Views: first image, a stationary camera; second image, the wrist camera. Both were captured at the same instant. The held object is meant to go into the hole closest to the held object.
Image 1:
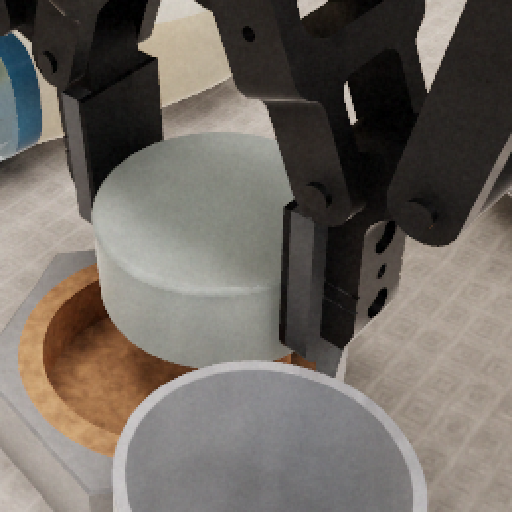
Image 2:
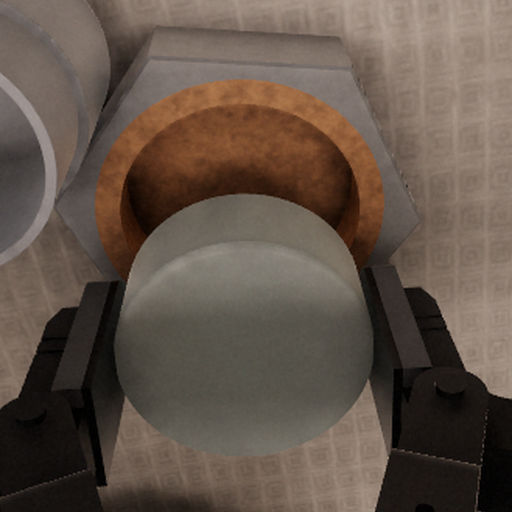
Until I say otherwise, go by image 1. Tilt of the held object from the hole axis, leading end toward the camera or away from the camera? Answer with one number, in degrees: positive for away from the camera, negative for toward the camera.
+3
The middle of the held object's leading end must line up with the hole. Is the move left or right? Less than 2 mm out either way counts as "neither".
Left
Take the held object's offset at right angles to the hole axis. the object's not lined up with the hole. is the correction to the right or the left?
to the left
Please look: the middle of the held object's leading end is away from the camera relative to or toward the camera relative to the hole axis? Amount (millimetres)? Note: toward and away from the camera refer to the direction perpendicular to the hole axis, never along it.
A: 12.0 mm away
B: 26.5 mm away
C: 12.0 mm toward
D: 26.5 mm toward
A
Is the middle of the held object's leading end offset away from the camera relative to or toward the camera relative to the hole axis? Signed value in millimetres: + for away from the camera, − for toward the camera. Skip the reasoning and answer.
+12.0
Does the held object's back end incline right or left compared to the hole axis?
Left
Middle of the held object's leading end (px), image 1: (217, 280)
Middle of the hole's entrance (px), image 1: (165, 344)
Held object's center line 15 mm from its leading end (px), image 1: (216, 228)
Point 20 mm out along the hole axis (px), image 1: (164, 274)
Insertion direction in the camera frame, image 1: [0.06, 0.81, 0.58]
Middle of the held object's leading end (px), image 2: (244, 297)
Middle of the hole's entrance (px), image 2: (241, 214)
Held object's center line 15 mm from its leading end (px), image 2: (245, 337)
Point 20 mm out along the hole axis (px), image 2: (242, 265)
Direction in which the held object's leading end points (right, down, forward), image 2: [-0.06, -0.41, 0.91]
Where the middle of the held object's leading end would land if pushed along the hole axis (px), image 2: (243, 276)
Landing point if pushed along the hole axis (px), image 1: (216, 308)
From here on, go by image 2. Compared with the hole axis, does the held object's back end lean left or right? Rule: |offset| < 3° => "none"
none
